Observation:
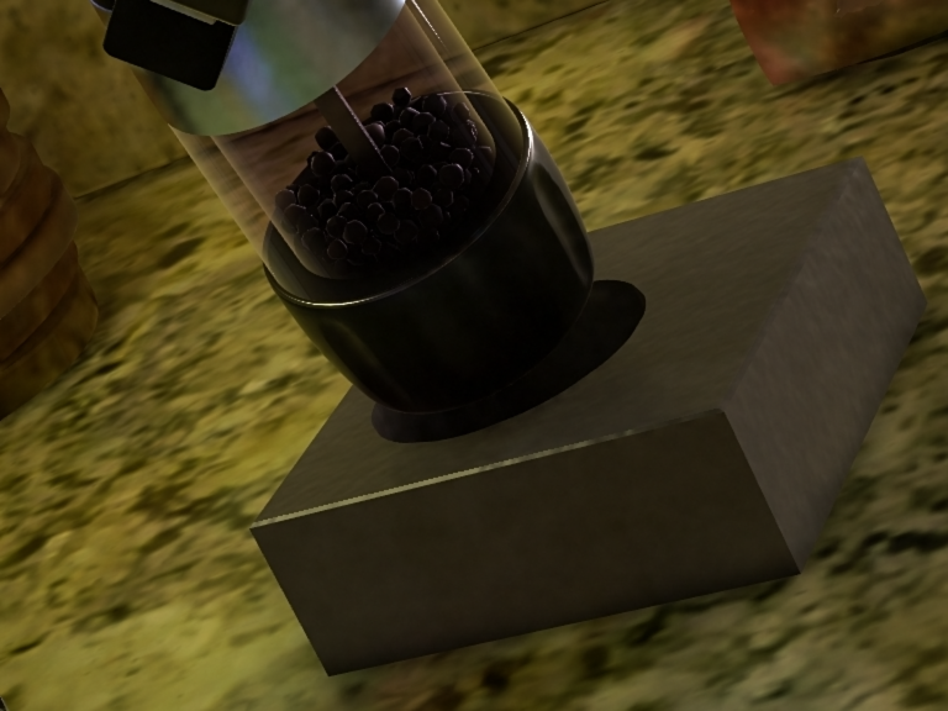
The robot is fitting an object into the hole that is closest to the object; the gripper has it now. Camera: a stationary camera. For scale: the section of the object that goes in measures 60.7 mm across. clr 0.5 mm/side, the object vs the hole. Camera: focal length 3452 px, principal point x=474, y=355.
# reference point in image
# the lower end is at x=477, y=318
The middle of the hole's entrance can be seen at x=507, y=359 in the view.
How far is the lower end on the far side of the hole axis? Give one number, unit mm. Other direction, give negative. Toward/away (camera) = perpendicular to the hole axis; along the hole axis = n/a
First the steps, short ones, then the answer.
Lower end at x=477, y=318, hole at x=507, y=359
Gap along the axis ≈ 12.0 mm
Pushed straight in, it lands at x=502, y=368
Its miss has a component of 5.4 px closer to the camera
Scale that way ≈ 1.7 px/mm
Offset = 5.4 / 1.7 = 3.2 mm
So: -3.2

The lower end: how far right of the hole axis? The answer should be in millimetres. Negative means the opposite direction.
-1.7

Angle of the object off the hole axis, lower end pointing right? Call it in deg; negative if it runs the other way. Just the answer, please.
7

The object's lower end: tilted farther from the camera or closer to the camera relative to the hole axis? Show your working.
If it were straight, the object would be seen about 71° from end-on
It's seen about 55° from end-on
Its top leans 71 - 55 = 16° closer to the camera, so its lower end points farther from the camera
So: Farther
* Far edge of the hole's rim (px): x=485, y=314
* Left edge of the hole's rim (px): x=372, y=426
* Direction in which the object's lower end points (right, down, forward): [0.46, 0.67, 0.58]
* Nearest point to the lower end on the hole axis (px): x=482, y=309
